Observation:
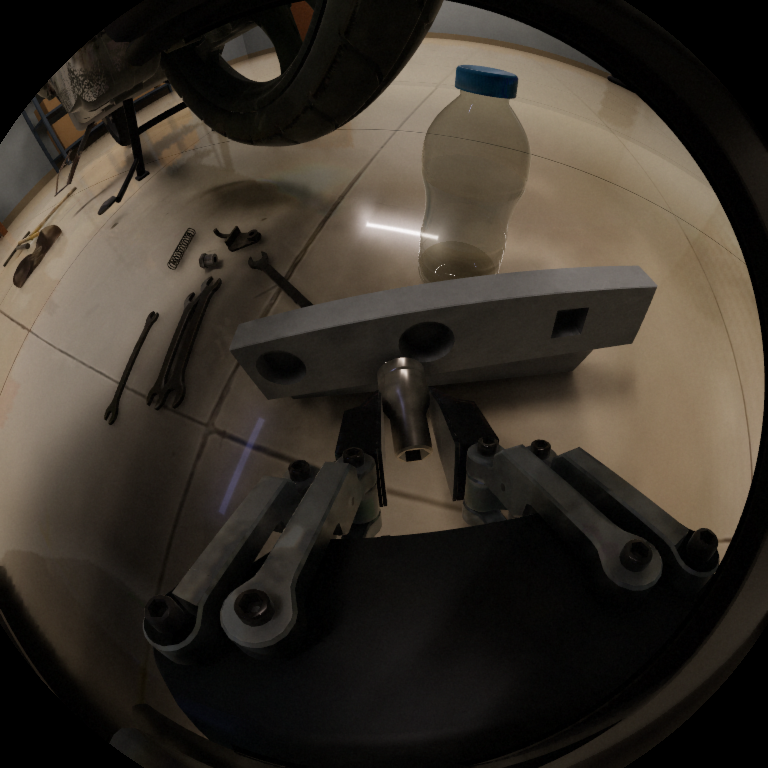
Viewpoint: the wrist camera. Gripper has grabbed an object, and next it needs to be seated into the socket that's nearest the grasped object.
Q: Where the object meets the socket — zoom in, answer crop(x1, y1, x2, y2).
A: crop(300, 270, 530, 500)
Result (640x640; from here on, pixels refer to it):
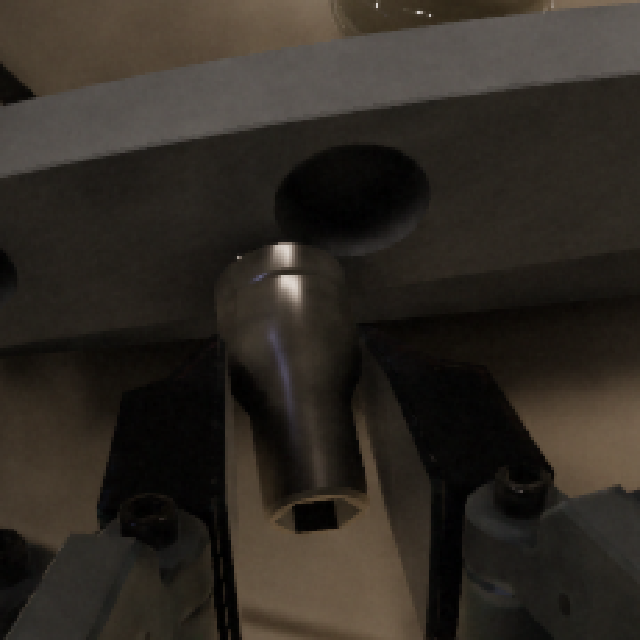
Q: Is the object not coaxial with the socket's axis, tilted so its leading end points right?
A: no
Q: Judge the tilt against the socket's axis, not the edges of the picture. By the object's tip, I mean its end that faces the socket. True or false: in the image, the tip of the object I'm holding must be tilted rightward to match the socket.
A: True
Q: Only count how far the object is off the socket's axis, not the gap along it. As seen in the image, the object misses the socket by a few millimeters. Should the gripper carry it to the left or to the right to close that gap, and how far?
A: To the right, 13.1 mm
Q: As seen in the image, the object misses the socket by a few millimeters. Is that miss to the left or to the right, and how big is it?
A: To the left, 13.1 mm
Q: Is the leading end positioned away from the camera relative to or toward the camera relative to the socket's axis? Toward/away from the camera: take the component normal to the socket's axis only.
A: away
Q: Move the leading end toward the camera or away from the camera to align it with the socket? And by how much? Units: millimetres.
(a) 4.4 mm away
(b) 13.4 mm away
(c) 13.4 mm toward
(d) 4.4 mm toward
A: c
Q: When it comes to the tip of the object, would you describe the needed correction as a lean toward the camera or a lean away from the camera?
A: Away
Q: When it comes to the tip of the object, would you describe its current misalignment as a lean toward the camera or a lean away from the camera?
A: Toward
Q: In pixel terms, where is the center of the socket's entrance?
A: (352, 203)
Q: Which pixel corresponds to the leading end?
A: (278, 278)
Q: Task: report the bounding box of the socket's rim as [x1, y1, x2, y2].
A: [273, 143, 430, 256]
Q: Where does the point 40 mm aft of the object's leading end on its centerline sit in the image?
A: (316, 503)
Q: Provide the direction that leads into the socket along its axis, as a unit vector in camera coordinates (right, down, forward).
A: [-0.04, -0.79, 0.62]
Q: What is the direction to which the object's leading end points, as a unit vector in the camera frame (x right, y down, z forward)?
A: [-0.10, -0.79, 0.60]
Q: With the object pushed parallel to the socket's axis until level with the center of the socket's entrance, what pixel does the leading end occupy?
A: (278, 272)
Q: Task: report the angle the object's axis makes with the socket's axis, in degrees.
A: 3°
